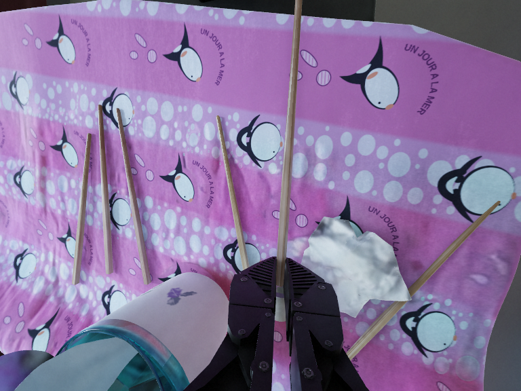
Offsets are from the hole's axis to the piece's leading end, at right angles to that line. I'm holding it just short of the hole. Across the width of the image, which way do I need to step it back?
To the right.
